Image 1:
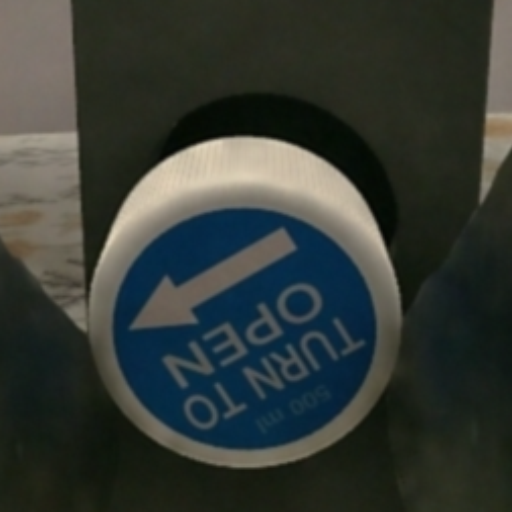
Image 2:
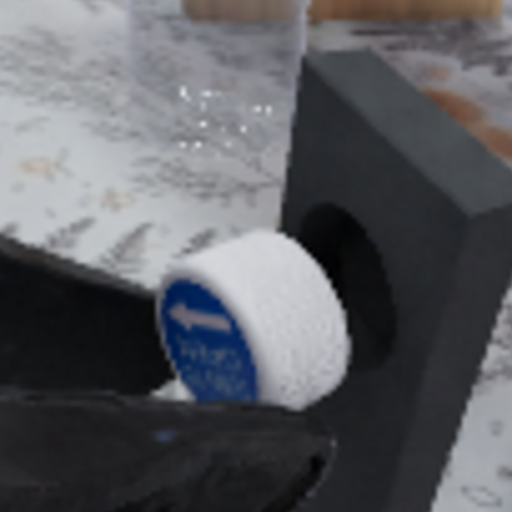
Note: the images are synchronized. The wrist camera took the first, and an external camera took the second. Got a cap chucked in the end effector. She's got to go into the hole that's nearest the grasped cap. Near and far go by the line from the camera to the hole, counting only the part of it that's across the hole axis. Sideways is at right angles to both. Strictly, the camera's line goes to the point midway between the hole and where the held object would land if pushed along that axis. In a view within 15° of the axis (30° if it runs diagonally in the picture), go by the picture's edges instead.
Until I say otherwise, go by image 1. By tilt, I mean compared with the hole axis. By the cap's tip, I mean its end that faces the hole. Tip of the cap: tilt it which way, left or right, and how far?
9° to the right
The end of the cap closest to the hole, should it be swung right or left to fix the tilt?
It should be swung right.
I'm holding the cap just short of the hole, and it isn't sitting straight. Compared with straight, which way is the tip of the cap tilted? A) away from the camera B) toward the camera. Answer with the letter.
A
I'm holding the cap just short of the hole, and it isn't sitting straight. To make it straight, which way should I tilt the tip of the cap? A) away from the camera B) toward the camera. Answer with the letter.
B
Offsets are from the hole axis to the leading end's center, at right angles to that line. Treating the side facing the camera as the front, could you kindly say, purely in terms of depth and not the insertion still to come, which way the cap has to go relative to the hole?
Toward the front
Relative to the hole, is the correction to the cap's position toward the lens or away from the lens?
Toward the lens
